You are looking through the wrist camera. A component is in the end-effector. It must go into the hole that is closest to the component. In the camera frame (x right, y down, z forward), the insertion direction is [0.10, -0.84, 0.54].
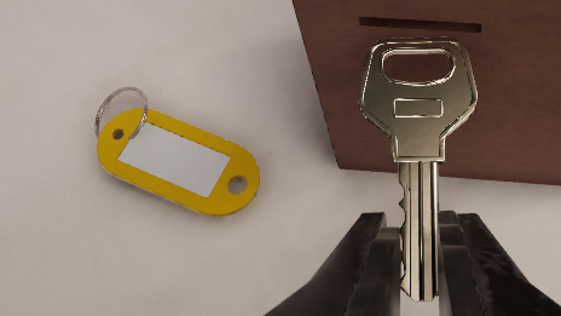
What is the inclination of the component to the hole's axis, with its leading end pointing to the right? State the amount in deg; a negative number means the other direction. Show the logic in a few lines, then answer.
Leading end at (417, 39)
50 mm back along its center line: (419, 295)
If it were straight, that would be at (389, 284)
The difference has a component of 31.4 px to the right
At about 5.69 px/mm, that's 31.4 / 5.69 = 5.5 mm
Its tail end leans asin(5.5 / 50) = 6° that way, so its leading end points to the left
Answer: -6
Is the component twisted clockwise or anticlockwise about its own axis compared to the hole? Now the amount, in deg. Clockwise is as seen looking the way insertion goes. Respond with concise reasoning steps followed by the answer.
Across its leading end, its midline runs from (372, 39) to (462, 38)
Matched to the hole, that would run from (372, 40) to (462, 38)
So it's rolled about 1° clockwise
Answer: 1° clockwise
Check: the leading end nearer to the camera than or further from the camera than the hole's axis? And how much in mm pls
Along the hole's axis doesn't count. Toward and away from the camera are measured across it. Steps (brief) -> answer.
Leading end at (417, 39), hole at (419, 24)
Gap along the axis ≈ 2.4 mm
Pushed straight in, it lands at (418, 29)
Its miss has a component of 4.5 px further from the camera
Scale that way ≈ 2.66 px/mm
Offset = 4.5 / 2.66 = 1.7 mm
Answer: 1.7 mm further
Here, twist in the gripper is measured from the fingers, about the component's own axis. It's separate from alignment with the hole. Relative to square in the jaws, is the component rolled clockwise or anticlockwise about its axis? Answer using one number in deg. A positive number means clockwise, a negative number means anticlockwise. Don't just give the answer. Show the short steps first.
Across its leading end, its midline runs from (372, 39) to (462, 38)
Square in the fingers, that would run from (372, 39) to (462, 38)
So it's rolled about 0°
Answer: 0
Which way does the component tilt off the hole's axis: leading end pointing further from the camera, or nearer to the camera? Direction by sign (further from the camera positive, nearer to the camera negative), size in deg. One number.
-10
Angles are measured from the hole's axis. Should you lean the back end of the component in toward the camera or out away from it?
toward
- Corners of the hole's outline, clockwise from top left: (357, 16), (481, 23), (480, 33), (359, 25)
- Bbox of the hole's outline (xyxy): [357, 16, 481, 33]
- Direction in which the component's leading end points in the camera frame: [-0.01, -0.92, 0.39]
